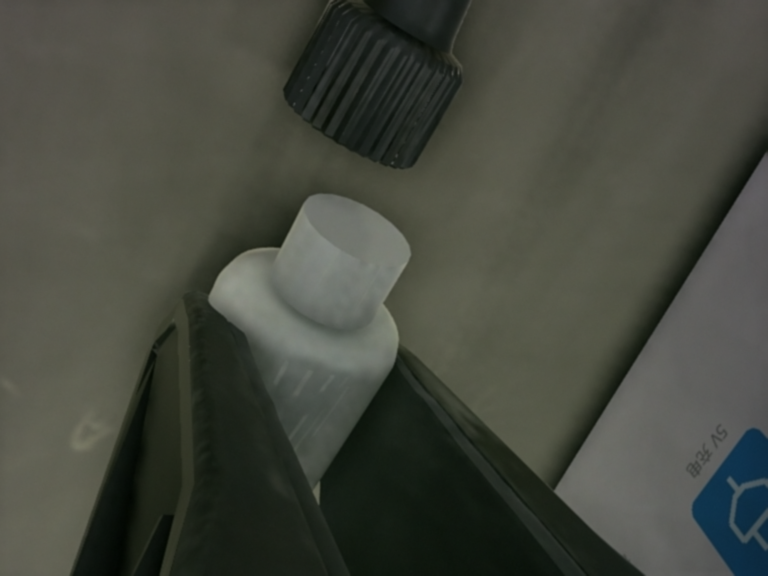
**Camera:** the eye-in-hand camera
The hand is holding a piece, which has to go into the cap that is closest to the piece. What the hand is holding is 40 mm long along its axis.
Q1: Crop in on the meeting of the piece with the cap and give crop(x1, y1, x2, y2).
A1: crop(150, 50, 560, 460)
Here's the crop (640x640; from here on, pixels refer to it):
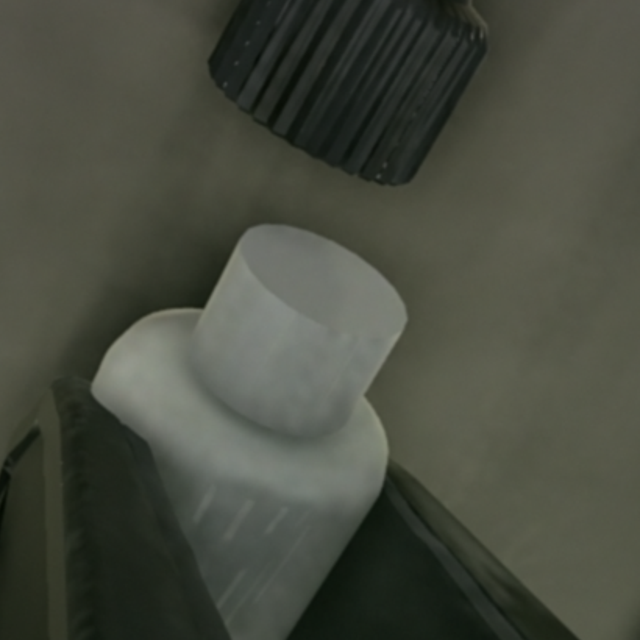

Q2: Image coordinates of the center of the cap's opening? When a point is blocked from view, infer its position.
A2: [309, 125]

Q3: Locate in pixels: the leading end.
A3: [325, 279]

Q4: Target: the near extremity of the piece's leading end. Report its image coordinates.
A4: [307, 317]

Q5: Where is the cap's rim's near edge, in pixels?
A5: [294, 144]

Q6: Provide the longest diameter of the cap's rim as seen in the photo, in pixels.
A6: 192 px

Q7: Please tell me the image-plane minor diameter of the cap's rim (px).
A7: 45 px

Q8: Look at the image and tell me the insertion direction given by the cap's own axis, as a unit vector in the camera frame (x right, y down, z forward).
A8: [0.50, -0.78, -0.37]

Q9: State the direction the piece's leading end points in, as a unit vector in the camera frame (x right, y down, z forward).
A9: [0.46, -0.76, -0.47]

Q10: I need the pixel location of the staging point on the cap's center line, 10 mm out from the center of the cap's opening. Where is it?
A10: [240, 247]

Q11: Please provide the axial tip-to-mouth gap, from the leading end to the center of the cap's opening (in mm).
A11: 6.1 mm

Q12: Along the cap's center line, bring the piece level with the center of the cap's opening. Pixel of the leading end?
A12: [373, 199]

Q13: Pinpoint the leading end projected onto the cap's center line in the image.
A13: [266, 201]

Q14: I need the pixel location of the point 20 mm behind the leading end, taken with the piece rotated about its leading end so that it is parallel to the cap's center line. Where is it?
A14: [184, 512]

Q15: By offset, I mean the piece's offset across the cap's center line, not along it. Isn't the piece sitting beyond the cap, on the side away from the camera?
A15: No

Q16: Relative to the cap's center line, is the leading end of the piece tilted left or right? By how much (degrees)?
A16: left, 2 degrees

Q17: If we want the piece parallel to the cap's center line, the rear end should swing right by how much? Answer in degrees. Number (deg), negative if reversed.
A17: -2

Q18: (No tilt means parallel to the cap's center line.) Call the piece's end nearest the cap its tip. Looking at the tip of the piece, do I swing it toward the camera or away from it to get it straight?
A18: Away

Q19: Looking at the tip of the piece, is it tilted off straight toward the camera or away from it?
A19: Toward

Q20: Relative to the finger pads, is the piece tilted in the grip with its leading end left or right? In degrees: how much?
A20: right, 1 degree
